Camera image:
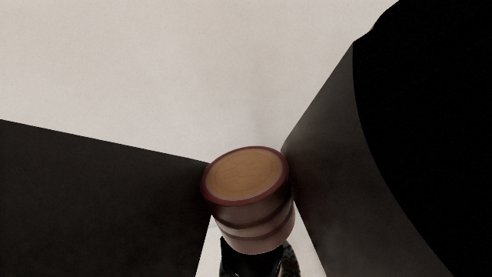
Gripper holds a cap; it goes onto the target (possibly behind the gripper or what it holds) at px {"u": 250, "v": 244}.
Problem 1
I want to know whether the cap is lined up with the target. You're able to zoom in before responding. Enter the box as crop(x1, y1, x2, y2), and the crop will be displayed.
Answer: crop(180, 117, 340, 277)
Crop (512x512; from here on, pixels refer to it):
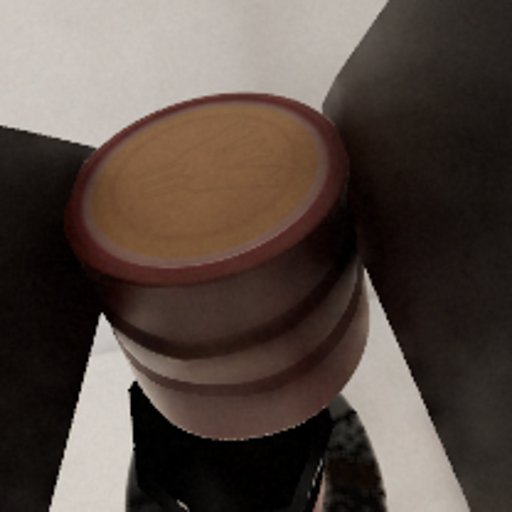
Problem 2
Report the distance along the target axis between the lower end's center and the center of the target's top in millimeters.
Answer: Can't tell exactly when looking along the axis: probably 6 to 17 mm. A look from the side would settle it.
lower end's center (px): [245, 312]
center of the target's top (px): [227, 407]
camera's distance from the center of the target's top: 7.9 cm
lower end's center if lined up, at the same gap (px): [221, 390]
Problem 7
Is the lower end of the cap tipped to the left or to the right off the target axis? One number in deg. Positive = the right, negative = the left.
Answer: 4
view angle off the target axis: 12 degrees
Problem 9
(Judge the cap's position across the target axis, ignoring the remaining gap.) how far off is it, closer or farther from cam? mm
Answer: farther, 8.0 mm
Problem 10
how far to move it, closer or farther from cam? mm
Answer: closer, 8.0 mm
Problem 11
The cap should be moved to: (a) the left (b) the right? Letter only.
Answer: a
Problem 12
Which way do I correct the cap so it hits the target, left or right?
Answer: left
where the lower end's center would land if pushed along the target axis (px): [248, 332]
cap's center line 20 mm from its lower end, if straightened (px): [235, 239]
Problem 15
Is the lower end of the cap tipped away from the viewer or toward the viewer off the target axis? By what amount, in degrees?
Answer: toward, 19 degrees
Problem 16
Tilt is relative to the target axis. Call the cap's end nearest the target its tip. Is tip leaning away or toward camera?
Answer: toward
